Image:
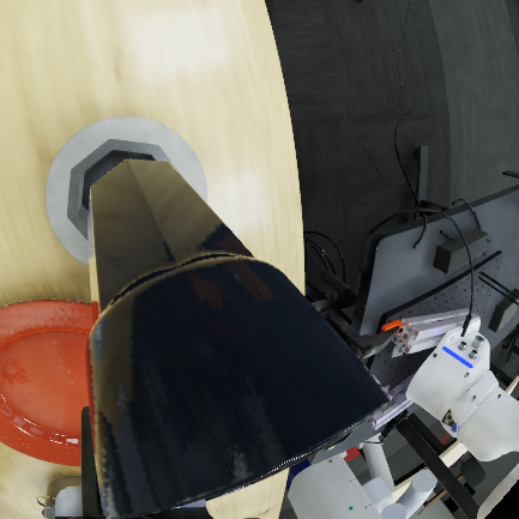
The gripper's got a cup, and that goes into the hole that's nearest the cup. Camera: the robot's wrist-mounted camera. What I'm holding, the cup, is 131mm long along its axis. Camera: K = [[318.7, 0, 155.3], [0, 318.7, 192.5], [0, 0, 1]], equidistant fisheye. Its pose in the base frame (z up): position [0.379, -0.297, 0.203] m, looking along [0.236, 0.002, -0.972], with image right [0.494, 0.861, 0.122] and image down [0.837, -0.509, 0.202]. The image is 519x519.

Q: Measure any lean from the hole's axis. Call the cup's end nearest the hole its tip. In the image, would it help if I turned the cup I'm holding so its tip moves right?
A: Yes
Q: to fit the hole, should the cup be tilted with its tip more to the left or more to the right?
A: right
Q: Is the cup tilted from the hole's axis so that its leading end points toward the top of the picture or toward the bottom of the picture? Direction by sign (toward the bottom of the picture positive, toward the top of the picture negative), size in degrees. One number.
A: -19.1
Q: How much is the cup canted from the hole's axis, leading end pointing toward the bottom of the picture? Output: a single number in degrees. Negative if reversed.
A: -19.1
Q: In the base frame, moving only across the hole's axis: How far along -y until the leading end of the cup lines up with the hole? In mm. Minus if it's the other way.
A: 7.3
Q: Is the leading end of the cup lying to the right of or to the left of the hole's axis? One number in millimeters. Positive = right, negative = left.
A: 5.0
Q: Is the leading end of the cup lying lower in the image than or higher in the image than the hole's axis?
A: Higher
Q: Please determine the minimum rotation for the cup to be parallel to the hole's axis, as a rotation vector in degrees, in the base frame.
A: [-2, -21, 0]
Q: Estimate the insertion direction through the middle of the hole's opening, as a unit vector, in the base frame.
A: [0.00, 0.00, -1.00]
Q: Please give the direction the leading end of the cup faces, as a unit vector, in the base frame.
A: [-0.36, 0.03, -0.93]
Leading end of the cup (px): (138, 205)
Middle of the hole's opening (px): (126, 200)
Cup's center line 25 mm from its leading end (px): (151, 235)
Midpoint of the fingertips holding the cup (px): (121, 410)
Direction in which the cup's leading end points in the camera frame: [-0.26, -0.51, 0.82]
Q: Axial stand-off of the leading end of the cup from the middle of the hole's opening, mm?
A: Can't tell exactly when looking along the axis: probably 19 to 40 mm. A side view would help.
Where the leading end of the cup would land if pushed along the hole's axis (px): (134, 190)
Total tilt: 21.1°
